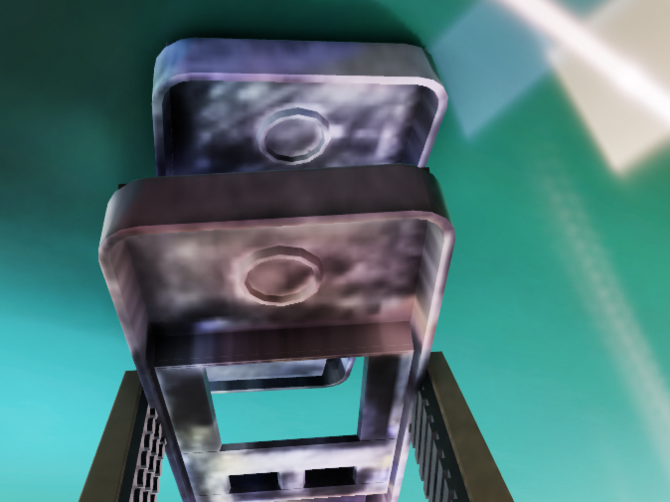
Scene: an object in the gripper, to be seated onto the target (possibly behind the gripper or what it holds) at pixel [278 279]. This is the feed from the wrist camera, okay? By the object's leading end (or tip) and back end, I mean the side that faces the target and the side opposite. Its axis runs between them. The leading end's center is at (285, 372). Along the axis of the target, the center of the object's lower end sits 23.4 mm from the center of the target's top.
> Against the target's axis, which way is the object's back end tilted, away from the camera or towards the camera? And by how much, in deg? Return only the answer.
4° towards
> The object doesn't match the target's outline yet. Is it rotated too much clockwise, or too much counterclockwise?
It's rotated too much counterclockwise.
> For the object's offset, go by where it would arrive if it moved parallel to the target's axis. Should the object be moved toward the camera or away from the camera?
toward the camera
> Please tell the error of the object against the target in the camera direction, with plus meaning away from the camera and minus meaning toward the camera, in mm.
+2.7 mm
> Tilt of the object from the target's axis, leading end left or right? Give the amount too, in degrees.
2° right
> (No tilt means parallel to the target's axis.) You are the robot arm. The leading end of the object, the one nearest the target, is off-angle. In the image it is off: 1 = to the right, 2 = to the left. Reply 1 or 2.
1
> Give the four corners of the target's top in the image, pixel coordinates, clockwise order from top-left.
(147, 72), (460, 79), (346, 388), (170, 398)
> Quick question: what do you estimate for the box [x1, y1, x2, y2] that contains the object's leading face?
[102, 156, 443, 493]
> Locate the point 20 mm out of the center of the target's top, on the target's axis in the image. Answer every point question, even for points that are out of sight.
(285, 353)
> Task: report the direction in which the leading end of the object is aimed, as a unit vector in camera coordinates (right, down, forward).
[-0.07, -0.68, 0.73]
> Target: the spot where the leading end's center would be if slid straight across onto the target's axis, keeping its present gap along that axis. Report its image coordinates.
(286, 367)
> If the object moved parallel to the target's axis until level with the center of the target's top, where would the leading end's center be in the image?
(277, 285)
